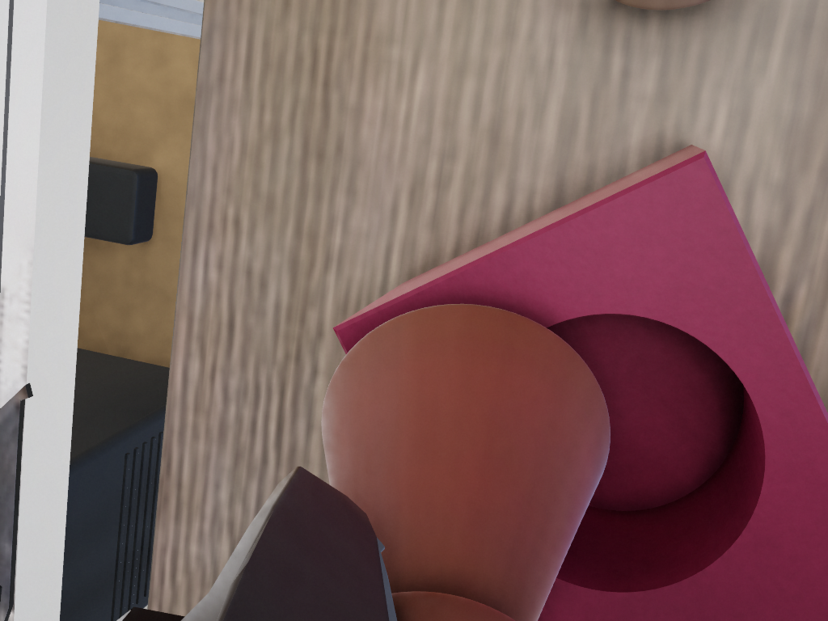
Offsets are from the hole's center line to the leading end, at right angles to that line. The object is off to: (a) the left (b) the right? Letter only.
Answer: a
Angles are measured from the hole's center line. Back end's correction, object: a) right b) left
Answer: b
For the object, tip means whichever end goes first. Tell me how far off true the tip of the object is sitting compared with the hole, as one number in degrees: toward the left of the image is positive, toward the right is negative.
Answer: 11°
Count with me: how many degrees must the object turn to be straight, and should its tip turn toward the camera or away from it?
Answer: 12 degrees, away from the camera.
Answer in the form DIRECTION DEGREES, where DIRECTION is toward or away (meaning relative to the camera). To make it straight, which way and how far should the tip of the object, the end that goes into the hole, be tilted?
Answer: away 12
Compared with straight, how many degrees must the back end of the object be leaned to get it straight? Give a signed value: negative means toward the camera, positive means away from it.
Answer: -12°
